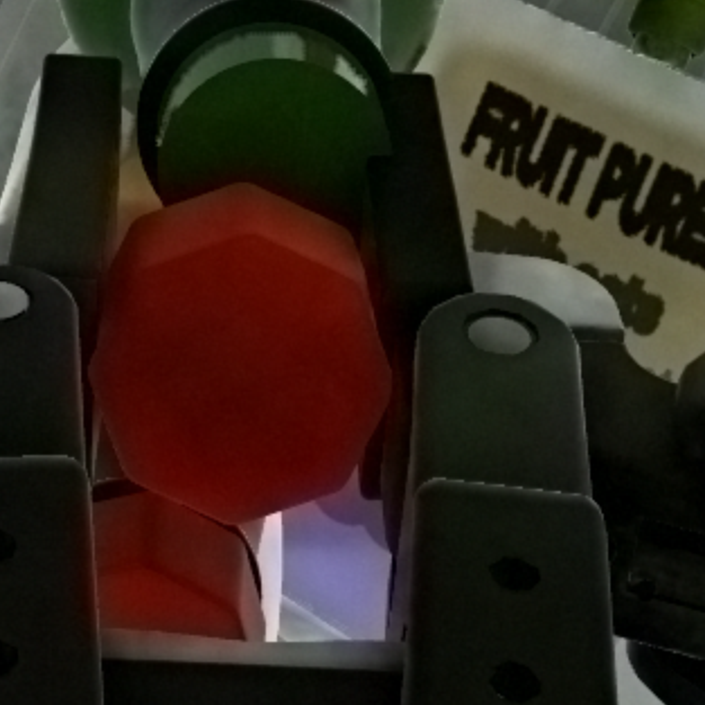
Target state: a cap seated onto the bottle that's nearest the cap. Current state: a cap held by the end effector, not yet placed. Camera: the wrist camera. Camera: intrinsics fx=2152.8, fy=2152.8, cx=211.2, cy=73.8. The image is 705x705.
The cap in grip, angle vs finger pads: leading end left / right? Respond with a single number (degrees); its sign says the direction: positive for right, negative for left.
0
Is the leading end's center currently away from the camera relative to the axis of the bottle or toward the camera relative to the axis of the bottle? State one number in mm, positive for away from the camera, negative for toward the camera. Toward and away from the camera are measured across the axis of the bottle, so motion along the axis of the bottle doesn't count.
11.4
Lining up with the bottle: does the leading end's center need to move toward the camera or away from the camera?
toward
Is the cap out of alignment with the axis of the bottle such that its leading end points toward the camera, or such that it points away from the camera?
away
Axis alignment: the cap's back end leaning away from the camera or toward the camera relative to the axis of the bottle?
toward
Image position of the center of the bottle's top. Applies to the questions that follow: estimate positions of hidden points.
(275, 173)
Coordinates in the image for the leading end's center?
(235, 326)
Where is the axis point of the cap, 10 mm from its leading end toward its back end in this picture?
(238, 364)
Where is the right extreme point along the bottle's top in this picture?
(395, 164)
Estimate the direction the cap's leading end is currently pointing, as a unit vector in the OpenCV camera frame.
[-0.02, -0.18, 0.98]
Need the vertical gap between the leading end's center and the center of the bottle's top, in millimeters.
5.3 mm
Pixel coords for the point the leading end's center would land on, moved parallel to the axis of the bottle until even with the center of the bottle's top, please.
(234, 303)
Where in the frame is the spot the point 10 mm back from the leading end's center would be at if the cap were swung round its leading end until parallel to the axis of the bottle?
(237, 373)
